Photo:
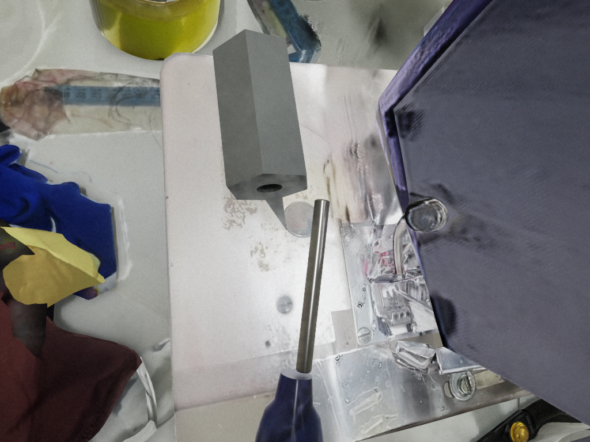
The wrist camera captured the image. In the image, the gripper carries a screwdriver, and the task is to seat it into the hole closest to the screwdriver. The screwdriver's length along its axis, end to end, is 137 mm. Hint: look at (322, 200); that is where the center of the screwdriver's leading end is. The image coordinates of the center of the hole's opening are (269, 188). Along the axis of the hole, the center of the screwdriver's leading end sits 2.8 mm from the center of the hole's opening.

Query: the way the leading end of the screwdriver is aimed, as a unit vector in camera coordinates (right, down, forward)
[0.10, -0.99, 0.08]

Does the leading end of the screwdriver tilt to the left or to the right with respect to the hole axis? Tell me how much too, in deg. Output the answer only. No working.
14° right

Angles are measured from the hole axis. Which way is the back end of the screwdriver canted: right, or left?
It's canted left.

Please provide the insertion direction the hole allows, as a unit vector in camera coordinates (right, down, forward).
[-0.14, -0.97, 0.22]

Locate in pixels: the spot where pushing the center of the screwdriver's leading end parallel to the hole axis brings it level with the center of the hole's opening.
(321, 191)

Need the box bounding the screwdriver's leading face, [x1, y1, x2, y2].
[314, 198, 330, 201]

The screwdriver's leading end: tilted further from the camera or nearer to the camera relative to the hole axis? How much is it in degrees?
8° nearer

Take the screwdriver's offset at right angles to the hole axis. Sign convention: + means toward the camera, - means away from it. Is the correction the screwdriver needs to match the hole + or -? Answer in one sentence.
The correction is +.

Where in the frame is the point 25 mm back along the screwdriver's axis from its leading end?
(314, 280)

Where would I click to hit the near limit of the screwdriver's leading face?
(322, 198)

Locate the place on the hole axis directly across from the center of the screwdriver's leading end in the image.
(270, 197)

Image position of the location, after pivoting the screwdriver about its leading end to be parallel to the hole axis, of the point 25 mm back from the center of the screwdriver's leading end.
(335, 280)
